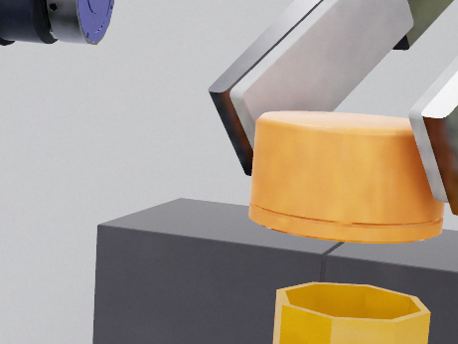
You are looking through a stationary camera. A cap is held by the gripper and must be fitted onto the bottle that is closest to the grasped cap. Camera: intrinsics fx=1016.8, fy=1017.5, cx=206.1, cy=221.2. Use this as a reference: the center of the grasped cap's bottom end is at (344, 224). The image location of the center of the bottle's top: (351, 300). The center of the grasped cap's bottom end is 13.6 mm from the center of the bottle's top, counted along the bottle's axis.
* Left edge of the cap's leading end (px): (248, 216)
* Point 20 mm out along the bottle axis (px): (361, 186)
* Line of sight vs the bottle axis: 76 degrees
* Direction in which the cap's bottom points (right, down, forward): [-0.06, 0.98, 0.18]
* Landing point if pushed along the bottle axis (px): (337, 302)
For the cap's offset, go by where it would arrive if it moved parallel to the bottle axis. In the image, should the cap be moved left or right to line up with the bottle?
Right
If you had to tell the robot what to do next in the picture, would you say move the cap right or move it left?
I'd say move it right.
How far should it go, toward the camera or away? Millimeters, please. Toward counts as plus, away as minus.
-2.1 mm
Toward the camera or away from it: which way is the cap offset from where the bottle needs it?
Toward
